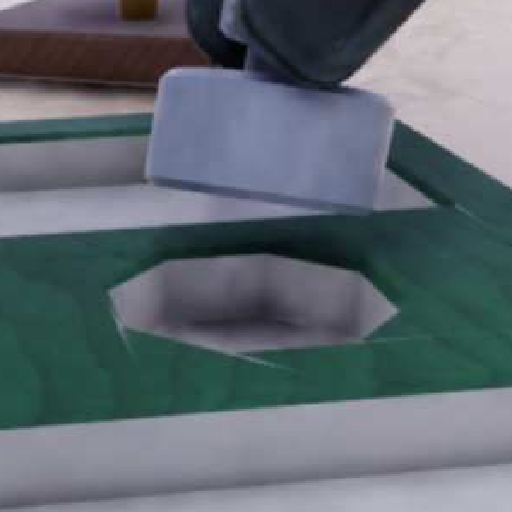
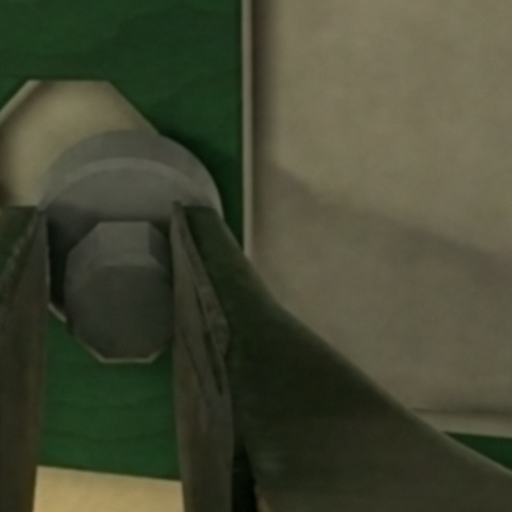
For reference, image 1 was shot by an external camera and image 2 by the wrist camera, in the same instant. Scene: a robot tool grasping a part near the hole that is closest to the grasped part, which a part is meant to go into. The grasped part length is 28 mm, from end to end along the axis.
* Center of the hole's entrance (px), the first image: (249, 292)
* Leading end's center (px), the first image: (257, 201)
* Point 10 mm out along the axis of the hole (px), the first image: (254, 200)
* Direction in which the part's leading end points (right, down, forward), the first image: [-0.14, 0.96, 0.22]
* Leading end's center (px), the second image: (126, 216)
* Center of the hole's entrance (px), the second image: (68, 180)
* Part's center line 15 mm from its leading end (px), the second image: (125, 263)
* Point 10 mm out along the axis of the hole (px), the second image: (46, 193)
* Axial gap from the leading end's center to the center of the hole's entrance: 6.7 mm
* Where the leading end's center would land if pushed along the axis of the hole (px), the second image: (138, 206)
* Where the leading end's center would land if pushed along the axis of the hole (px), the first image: (254, 258)
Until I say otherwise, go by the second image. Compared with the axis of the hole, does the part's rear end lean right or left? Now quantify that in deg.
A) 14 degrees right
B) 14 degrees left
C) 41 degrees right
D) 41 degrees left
A
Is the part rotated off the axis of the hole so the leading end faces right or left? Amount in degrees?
14 degrees left
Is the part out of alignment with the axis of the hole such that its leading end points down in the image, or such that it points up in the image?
Up
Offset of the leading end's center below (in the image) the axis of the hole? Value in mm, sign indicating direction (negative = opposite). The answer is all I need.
3.2
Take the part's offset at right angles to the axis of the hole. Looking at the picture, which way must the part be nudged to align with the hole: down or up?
Up
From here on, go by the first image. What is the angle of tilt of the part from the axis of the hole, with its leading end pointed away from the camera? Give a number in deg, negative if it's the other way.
-17
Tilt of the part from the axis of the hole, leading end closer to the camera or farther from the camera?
Closer
